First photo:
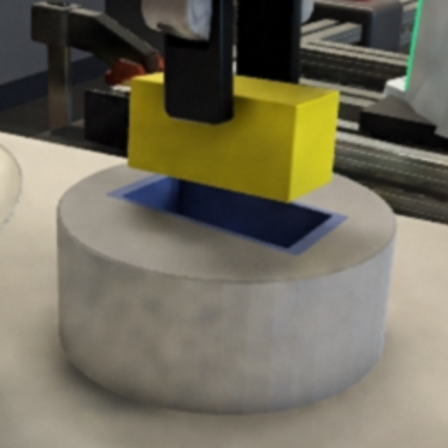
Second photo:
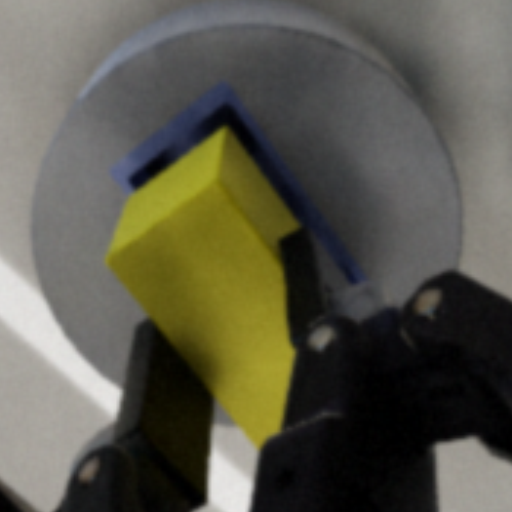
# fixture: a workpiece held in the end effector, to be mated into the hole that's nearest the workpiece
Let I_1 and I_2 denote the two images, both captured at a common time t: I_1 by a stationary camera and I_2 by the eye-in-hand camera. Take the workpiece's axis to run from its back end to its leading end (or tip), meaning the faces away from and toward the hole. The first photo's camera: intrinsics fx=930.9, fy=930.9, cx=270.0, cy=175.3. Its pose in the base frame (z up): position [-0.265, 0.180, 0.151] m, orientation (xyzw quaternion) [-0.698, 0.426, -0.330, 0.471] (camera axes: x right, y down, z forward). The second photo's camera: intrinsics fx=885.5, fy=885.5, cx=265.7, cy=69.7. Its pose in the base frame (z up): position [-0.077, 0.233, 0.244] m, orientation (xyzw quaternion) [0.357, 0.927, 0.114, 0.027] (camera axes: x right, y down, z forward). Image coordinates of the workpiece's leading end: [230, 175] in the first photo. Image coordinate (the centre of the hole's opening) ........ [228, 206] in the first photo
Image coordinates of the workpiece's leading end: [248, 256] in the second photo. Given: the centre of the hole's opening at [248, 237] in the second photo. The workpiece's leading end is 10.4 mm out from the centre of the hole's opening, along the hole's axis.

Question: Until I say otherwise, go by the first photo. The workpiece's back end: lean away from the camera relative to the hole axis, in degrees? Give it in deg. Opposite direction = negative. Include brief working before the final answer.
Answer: If it were straight, the workpiece would be seen about 70° from end-on
It's seen about 75° from end-on
Its back end leans 75 - 70 = 5° further from the camera, so its leading end points nearer to the camera
Final answer: +5
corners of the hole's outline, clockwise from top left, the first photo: [119, 195], [180, 171], [338, 216], [285, 248]
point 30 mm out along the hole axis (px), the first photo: [233, 115]
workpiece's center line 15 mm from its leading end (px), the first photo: [232, 128]
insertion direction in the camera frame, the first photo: [-0.06, 0.94, 0.34]
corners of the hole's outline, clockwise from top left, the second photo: [122, 173], [229, 101], [371, 300], [267, 364]
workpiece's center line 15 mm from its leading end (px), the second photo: [247, 291]
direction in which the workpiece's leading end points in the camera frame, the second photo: [-0.01, -0.31, 0.95]
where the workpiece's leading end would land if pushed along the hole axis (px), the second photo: [248, 238]
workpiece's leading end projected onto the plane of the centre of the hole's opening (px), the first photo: [229, 206]
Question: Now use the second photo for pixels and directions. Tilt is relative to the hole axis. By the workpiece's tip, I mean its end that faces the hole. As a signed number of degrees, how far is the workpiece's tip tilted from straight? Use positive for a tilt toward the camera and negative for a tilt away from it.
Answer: +5°
